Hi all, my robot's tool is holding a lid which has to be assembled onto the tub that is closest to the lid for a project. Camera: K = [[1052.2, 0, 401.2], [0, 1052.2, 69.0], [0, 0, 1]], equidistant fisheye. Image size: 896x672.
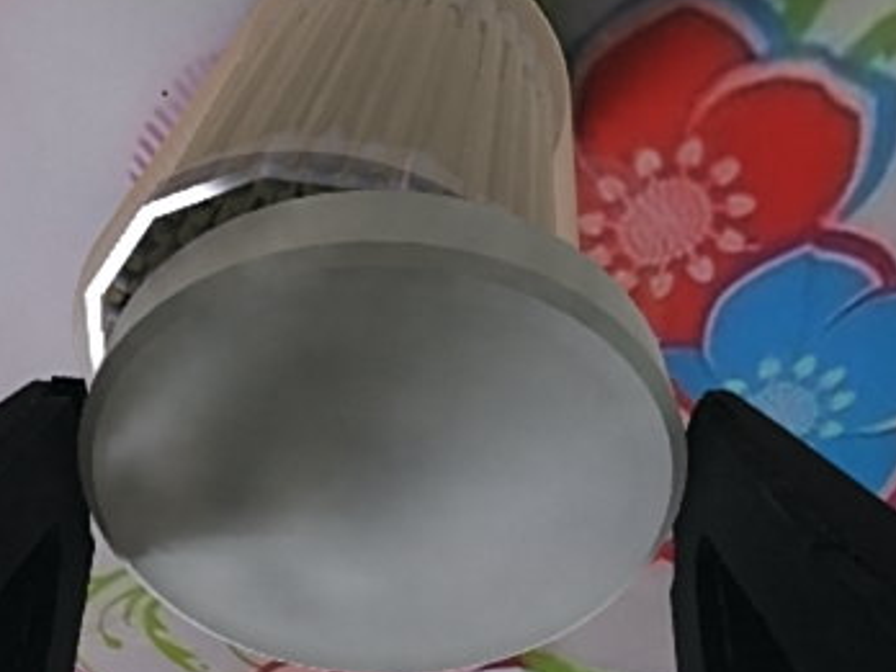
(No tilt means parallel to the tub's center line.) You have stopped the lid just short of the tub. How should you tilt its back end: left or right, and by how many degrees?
Left, 6°
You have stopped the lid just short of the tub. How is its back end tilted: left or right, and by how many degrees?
Right, 6°
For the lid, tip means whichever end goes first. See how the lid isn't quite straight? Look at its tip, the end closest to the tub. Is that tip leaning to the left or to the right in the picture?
Left
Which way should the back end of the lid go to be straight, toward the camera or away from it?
Away from the camera, by 2°.
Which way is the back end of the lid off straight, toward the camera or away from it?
Toward the camera, by 2°.
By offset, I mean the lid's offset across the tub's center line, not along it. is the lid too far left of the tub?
no
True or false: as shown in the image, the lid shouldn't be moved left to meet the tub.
False
